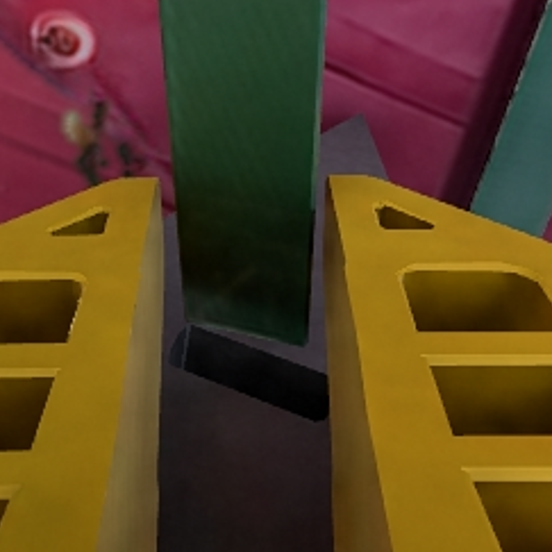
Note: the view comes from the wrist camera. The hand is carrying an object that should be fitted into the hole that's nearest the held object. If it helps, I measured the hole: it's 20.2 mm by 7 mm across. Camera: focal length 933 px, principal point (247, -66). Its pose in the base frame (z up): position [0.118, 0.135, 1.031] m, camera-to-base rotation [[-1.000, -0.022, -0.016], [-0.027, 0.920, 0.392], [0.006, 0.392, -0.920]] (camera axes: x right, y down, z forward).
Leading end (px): (245, 331)
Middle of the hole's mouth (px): (252, 371)
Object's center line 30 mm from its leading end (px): (233, 119)
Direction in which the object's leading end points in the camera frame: [0.04, 0.87, 0.50]
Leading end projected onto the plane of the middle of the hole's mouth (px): (231, 409)

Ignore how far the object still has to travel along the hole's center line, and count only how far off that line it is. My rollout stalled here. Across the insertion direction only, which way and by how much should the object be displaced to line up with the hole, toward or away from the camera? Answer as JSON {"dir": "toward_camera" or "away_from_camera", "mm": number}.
{"dir": "away_from_camera", "mm": 5.8}

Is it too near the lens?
Yes

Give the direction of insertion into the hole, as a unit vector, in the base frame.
[0.11, 0.99, 0.00]

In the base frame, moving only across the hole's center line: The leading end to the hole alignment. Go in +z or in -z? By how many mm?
-z, 5.5 mm

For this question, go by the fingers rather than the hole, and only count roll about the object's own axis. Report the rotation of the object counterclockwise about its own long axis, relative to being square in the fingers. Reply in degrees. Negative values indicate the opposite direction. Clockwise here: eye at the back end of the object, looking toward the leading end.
-20

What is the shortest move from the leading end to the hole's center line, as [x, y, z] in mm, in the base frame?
[-2.5, 0.3, -5.5]

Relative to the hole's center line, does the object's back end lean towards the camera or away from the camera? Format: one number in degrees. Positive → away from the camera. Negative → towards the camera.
-8

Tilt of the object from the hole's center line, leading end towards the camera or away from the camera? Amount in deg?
Away, 8 deg
